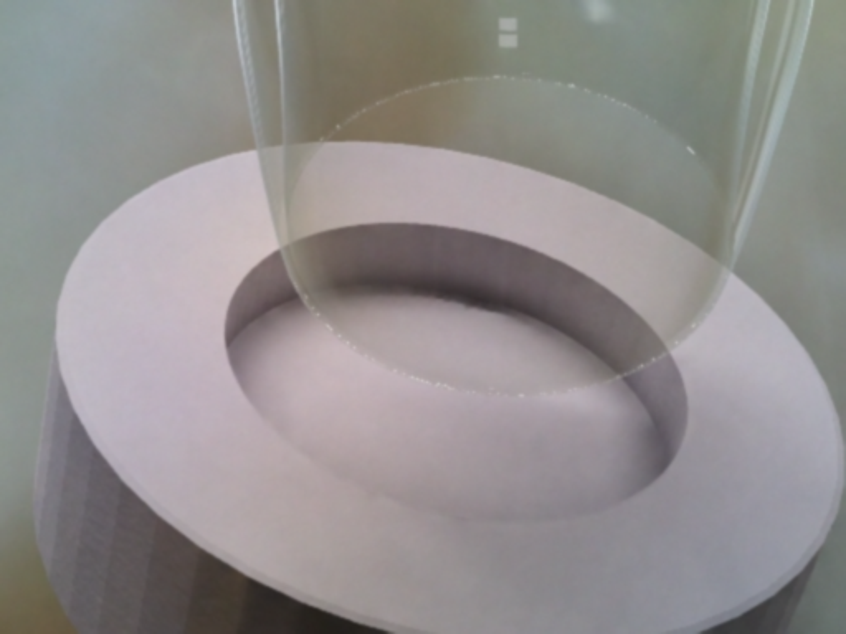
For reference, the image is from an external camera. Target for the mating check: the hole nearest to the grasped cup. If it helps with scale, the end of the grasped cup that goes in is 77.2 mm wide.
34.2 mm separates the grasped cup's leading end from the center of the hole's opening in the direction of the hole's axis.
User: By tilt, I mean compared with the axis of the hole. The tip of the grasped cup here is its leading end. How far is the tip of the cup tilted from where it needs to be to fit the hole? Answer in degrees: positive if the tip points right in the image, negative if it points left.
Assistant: +9°
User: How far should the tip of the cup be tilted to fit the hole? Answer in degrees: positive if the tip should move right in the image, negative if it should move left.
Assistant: -9°
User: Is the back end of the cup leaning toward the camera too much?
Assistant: Yes
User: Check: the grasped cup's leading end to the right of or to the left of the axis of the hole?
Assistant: Right
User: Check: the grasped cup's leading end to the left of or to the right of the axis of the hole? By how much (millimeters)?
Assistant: Right, 2 mm
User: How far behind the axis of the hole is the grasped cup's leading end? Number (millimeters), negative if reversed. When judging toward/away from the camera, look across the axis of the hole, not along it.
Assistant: -8
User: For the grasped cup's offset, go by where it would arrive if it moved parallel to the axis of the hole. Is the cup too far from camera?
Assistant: No
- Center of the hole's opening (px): [459, 360]
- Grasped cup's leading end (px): [506, 226]
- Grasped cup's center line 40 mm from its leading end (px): [517, 35]
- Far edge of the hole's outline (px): [493, 236]
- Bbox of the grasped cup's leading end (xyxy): [279, 76, 734, 398]
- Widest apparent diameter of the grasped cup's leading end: 455 px
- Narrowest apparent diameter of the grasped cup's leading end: 322 px
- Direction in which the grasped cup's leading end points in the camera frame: [-0.01, 0.68, 0.74]
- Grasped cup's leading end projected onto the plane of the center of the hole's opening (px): [461, 389]
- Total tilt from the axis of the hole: 16°
